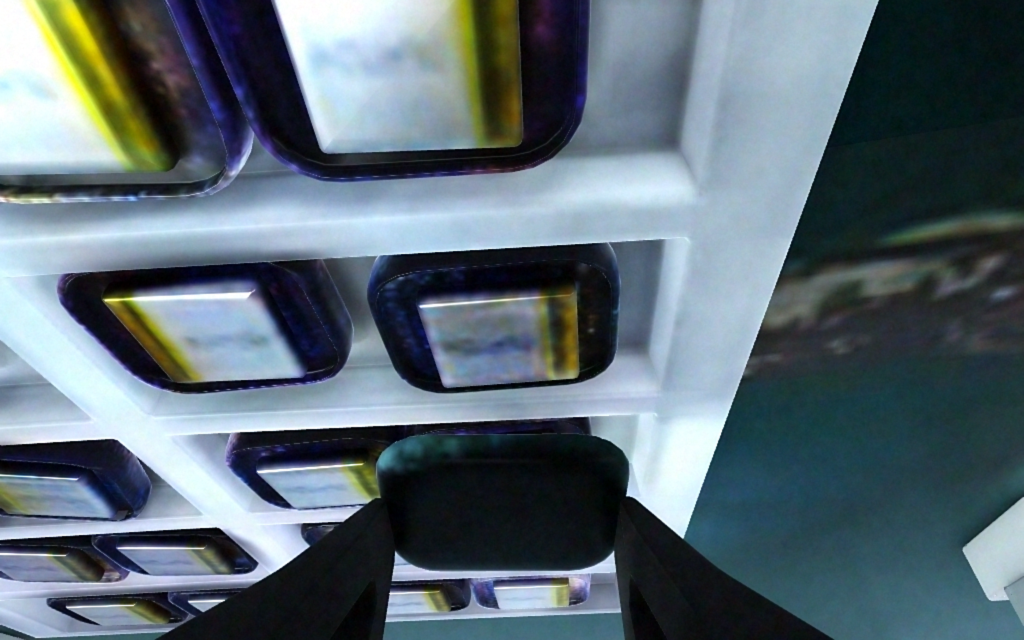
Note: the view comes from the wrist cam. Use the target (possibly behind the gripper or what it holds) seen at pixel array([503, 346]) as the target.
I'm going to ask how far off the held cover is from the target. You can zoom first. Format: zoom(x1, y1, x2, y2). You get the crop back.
zoom(260, 250, 650, 640)
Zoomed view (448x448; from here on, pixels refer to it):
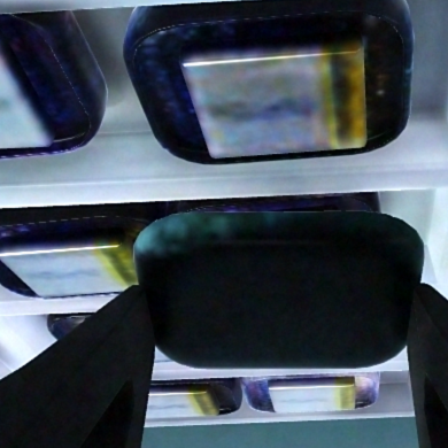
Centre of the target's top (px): [279, 111]
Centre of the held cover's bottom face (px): [280, 292]
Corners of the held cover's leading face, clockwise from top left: [124, 211], [431, 209], [408, 358], [156, 359]
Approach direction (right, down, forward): [-0.02, -0.75, 0.67]
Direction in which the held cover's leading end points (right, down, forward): [0.00, -0.58, 0.82]
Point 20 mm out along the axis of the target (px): [281, 215]
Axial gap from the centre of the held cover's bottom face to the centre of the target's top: 23.3 mm
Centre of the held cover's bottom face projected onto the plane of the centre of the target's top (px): [278, 175]

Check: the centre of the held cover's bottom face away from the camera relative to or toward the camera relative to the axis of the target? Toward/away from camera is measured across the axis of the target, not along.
Away

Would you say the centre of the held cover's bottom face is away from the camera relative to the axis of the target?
Yes

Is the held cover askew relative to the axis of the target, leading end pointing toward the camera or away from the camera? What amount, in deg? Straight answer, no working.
Away, 13°

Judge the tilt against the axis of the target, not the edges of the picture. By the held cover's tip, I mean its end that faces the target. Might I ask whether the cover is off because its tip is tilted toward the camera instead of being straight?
No

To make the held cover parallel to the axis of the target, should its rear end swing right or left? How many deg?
Right, 1°

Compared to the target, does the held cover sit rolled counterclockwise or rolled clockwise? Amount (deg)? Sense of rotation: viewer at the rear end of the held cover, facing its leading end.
Clockwise, 6°

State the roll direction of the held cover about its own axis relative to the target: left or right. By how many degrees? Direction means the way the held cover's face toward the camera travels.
Right, 6°

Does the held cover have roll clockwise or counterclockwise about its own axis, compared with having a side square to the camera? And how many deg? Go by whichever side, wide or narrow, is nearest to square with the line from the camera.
Counterclockwise, 2°
